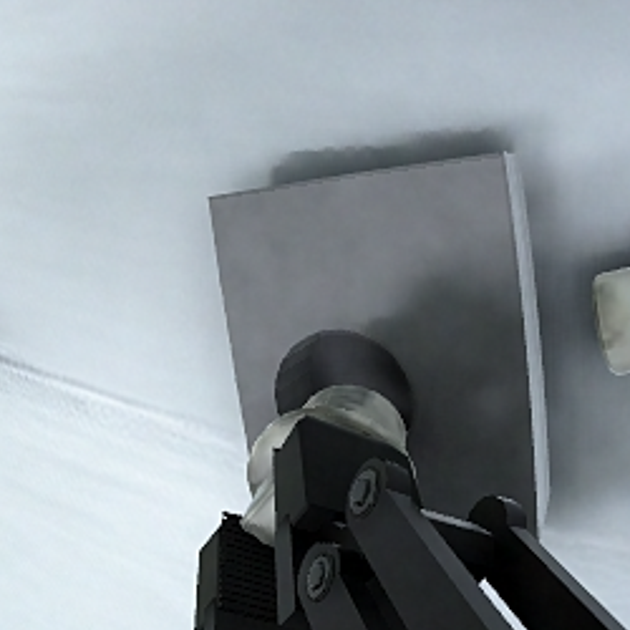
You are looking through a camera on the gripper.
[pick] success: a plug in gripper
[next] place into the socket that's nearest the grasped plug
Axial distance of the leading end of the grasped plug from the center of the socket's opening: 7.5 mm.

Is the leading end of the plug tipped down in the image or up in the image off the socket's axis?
Up
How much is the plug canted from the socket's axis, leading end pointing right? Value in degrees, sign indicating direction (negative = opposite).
-8
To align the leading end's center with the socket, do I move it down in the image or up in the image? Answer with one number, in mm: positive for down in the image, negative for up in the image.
-3
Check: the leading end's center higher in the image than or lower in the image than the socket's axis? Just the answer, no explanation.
Lower
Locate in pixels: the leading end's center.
(352, 430)
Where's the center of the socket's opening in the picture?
(341, 401)
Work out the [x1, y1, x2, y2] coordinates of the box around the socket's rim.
[274, 329, 413, 469]
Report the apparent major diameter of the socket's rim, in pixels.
148 px
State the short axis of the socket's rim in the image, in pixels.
131 px
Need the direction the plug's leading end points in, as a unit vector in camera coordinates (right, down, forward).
[0.24, -0.30, 0.92]
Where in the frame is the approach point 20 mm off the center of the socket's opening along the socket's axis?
(299, 437)
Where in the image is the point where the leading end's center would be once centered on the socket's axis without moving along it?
(327, 414)
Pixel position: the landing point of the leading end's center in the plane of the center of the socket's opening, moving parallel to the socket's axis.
(366, 417)
